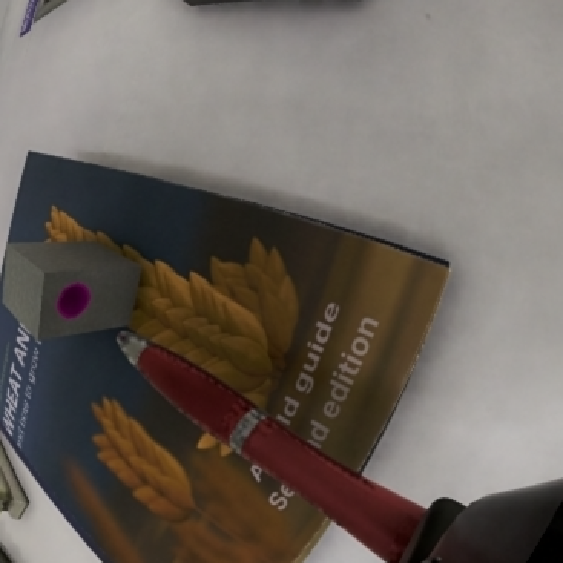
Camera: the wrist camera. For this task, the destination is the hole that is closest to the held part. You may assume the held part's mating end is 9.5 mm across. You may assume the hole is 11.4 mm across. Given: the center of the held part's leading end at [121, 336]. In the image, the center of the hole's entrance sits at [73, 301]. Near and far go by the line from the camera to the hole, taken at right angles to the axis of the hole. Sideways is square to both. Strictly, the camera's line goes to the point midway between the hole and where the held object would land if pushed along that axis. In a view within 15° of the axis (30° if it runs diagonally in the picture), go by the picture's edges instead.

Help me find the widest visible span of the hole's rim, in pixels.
32
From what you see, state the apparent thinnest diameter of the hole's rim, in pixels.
24
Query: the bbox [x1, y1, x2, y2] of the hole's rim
[60, 286, 87, 315]
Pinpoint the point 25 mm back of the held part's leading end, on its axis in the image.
[171, 374]
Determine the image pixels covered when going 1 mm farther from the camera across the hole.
2.1
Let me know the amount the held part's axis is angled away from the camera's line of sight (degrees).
44
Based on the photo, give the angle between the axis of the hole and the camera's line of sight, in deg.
40
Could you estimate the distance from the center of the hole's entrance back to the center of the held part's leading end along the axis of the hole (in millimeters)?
25.1
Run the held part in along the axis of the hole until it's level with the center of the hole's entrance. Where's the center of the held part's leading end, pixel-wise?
[80, 305]
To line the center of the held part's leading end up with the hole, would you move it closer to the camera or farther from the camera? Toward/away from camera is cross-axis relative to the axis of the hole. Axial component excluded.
Closer
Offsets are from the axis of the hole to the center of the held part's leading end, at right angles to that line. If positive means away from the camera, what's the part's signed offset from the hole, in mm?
+3.7 mm
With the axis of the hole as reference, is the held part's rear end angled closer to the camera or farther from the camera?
Closer
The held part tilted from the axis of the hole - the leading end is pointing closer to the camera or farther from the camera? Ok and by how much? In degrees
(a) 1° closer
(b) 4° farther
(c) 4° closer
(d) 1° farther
b
